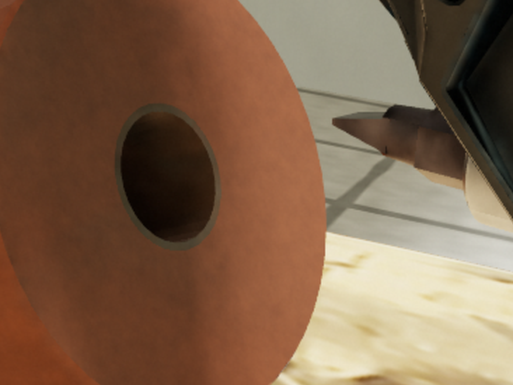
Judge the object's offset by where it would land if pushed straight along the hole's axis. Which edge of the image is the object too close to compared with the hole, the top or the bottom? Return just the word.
top

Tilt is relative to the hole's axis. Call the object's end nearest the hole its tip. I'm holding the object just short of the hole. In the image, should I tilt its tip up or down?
Down

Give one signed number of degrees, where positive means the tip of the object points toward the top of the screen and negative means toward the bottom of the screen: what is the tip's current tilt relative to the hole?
25

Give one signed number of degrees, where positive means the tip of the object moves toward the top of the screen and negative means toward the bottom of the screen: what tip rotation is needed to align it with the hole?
-25

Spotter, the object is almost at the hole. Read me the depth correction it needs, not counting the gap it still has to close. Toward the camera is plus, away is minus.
-1 mm
